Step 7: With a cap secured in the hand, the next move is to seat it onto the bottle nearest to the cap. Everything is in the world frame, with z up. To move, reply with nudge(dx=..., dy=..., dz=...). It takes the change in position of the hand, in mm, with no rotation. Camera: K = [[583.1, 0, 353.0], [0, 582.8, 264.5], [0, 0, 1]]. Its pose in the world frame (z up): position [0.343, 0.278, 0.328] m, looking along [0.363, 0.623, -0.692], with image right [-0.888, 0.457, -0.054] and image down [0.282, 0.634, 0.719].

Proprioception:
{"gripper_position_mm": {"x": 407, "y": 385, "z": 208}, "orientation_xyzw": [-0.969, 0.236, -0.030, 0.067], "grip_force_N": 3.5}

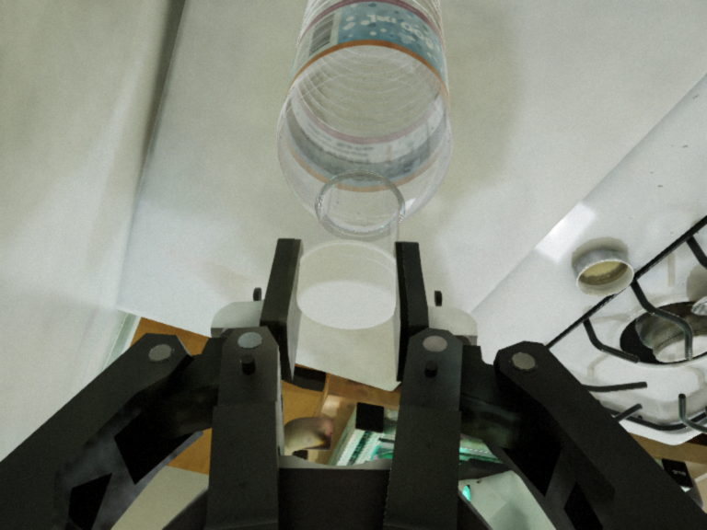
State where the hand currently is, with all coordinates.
{"x": 407, "y": 385, "z": 208}
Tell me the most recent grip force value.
3.5 N
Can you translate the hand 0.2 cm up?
nudge(dx=0, dy=0, dz=2)
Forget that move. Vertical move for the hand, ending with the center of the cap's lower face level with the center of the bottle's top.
nudge(dx=0, dy=0, dz=-25)
